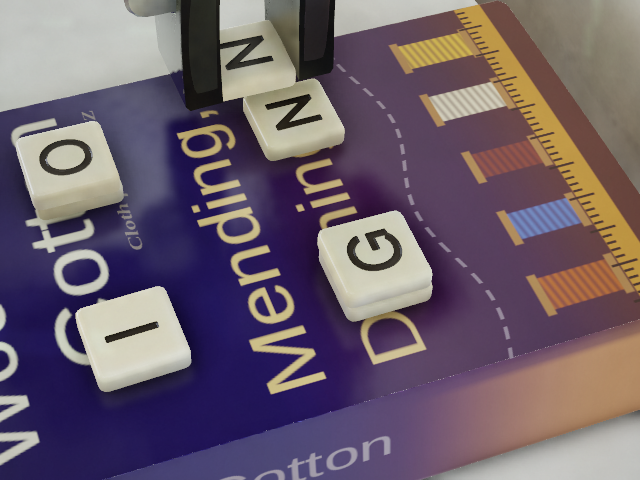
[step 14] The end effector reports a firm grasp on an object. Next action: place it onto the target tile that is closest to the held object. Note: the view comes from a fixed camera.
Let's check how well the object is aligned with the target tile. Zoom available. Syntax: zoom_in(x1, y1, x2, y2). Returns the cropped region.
zoom_in(40, 0, 400, 360)
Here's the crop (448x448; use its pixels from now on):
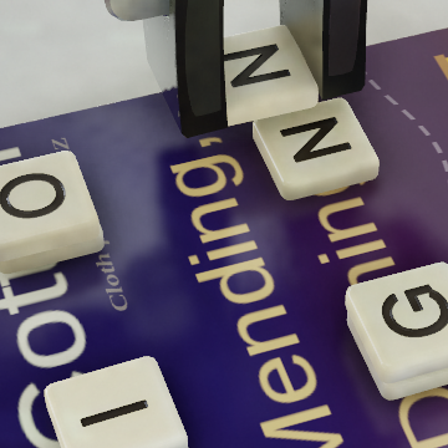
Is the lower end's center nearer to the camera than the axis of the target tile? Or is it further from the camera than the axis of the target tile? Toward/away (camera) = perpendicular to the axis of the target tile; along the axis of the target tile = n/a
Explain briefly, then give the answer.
Lower end at (254, 82), target tile at (315, 139)
Gap along the axis ≈ 6.7 mm
Pushed straight on, it lands at (255, 108)
Its miss has a component of 29.9 px further from the camera
Scale that way ≈ 3.75 px/mm
Offset = 29.9 / 3.75 = 8.0 mm
So: Further
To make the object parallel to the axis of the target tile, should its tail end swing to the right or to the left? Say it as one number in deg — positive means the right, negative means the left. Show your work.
Lower end at (254, 82)
10 mm back along its center line: (254, 42)
If it were straight, that would be at (254, 41)
The difference has a component of 0.3 px to the right
At about 5.51 px/mm, that's 0.3 / 5.51 = 0.1 mm
Its tail end leans asin(0.1 / 10) = 1° that way, so its lower end points to the left
So: -1
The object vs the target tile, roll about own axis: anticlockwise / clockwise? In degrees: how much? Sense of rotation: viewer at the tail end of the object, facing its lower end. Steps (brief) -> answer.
Across its lower end, its midline runs from (205, 93) to (303, 71)
Matched to the target tile, that would run from (205, 94) to (303, 71)
So it's rolled about 1° clockwise
So: 1° clockwise
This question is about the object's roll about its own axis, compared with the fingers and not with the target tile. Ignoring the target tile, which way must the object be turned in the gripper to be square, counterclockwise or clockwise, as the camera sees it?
It must be turned counterclockwise in the gripper.
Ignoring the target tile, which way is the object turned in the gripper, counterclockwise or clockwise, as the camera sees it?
It's turned clockwise in the gripper.
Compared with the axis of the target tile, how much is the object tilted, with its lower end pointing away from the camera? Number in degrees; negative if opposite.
1
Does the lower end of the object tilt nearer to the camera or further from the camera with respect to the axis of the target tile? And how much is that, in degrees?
1° further
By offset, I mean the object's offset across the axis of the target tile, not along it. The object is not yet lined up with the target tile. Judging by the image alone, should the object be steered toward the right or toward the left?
Toward the right
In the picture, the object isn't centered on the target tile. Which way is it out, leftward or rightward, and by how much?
Leftward, 11.4 mm
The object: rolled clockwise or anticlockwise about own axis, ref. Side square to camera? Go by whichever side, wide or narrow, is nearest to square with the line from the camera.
Anticlockwise
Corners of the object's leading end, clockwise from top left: (190, 58), (287, 38), (320, 106), (220, 128)
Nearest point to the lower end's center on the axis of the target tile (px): (316, 113)
